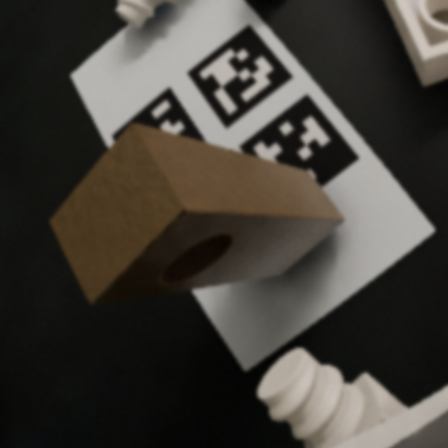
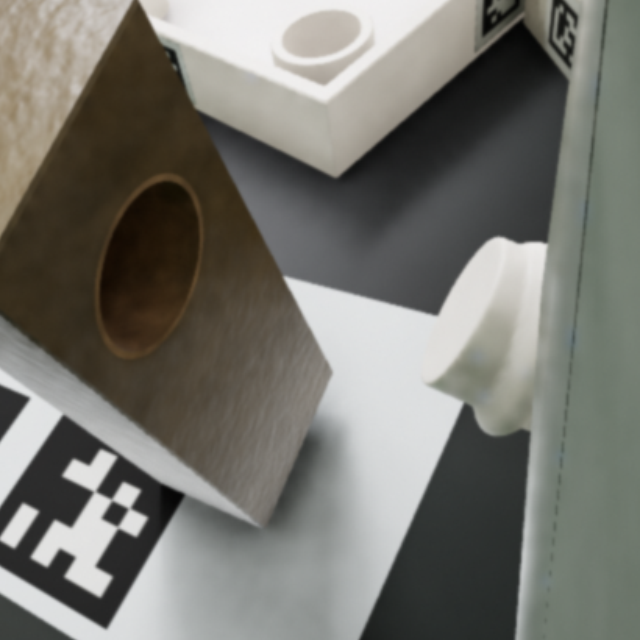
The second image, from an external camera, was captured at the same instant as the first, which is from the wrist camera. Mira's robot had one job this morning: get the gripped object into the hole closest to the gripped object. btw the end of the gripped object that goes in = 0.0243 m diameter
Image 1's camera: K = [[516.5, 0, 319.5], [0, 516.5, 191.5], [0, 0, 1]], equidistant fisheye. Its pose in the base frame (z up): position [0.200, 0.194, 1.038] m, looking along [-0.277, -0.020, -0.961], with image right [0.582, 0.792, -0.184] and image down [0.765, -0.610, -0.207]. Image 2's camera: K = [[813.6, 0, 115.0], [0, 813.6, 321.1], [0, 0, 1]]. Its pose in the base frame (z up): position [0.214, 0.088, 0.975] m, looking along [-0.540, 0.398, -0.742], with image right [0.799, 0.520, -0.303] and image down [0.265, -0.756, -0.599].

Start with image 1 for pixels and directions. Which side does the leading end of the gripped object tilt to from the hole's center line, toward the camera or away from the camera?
toward

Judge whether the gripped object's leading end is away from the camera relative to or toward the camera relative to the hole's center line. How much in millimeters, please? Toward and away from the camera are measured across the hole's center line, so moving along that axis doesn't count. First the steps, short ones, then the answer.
Image 1: leading end at [280, 372], hole at [197, 259]
Image 2: leading end at [459, 310], hole at [153, 268]
Let g be the gap along the axis, d the offset away from image 1's camera, and s the offset to the right in image 1
s ≈ 1.8 mm
In image 1 it looks 40.7 mm out along the axis: 0.95 g + 0.3 d = 40.7
In image 2 it looks -5.0 mm across the axis (down is positive): 0.77 d - 0.64 s = -5.0
Solving: g = 44.4 mm, d = -5.0 mm
Answer: toward, 5.0 mm

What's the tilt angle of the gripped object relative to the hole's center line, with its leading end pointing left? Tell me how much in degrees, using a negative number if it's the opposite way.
13
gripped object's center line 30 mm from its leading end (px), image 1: [348, 430]
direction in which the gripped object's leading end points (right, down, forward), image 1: [-0.69, -0.71, -0.15]
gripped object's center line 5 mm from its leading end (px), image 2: [499, 327]
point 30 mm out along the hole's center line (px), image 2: [339, 320]
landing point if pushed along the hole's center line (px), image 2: [156, 234]
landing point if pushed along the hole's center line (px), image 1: [199, 252]
